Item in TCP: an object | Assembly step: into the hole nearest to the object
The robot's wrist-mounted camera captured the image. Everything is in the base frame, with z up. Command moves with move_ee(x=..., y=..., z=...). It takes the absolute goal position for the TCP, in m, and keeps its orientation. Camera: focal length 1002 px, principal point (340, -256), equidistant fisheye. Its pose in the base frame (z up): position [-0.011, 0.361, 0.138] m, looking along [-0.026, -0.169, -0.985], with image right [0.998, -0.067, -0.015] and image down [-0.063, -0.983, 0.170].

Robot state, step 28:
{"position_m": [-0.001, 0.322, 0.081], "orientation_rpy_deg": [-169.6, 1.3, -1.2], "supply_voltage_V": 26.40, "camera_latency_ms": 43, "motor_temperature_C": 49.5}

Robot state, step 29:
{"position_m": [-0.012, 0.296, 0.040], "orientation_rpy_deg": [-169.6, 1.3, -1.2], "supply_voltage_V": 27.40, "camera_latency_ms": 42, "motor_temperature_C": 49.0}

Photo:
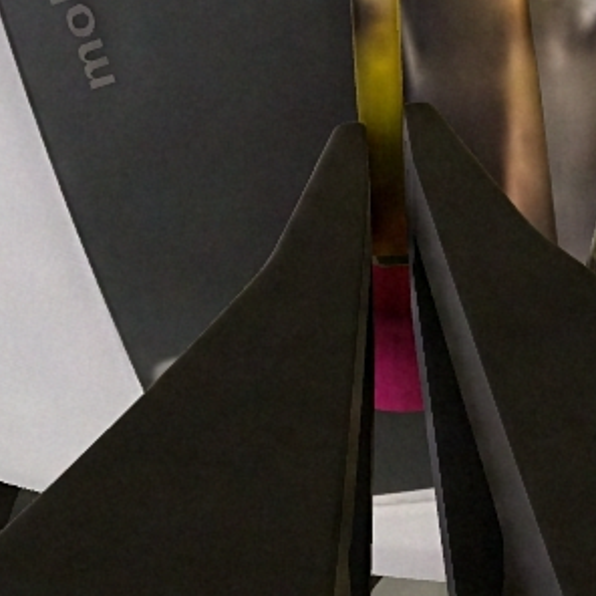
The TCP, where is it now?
[-0.012, 0.296, 0.040]
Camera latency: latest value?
42 ms
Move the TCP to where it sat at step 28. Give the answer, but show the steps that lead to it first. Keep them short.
Now at [-0.012, 0.296, 0.040]
Move by [0.011, 0.026, 0.041]
x: -0.012 + 0.011 = -0.001
y: 0.296 + 0.026 = 0.322
z: 0.040 + 0.041 = 0.081
Final answer: move_ee(x=-0.001, y=0.322, z=0.081)
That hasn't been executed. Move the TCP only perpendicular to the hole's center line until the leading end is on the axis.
move_ee(x=-0.010, y=0.296, z=0.041)
